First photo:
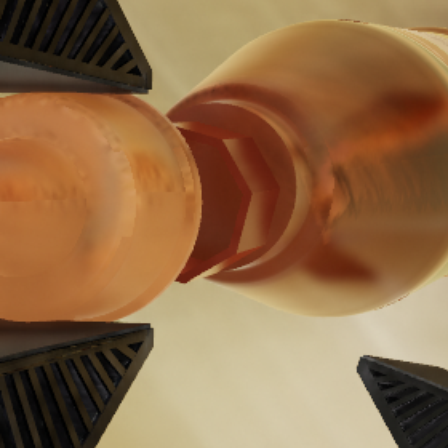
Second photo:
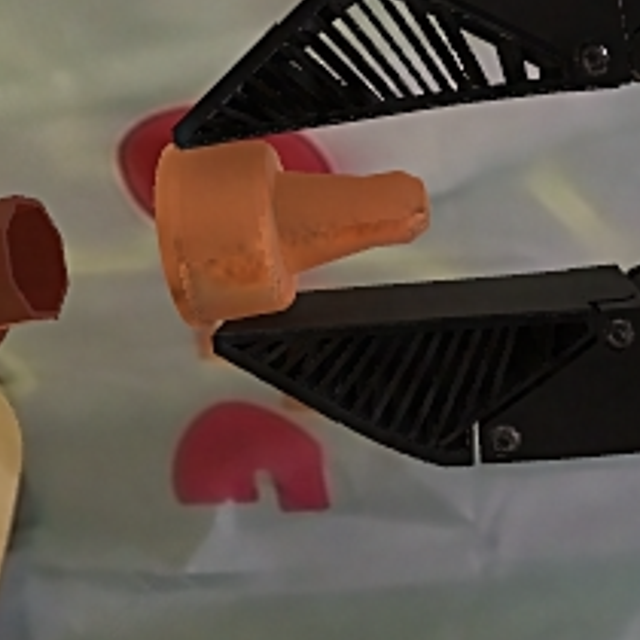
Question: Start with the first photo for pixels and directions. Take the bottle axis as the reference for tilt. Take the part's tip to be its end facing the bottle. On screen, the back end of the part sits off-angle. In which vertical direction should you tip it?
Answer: Down

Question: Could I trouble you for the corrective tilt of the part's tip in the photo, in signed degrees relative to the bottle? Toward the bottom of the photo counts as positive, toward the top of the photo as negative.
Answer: -4°

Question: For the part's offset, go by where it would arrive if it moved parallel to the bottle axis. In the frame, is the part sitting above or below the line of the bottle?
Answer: Above
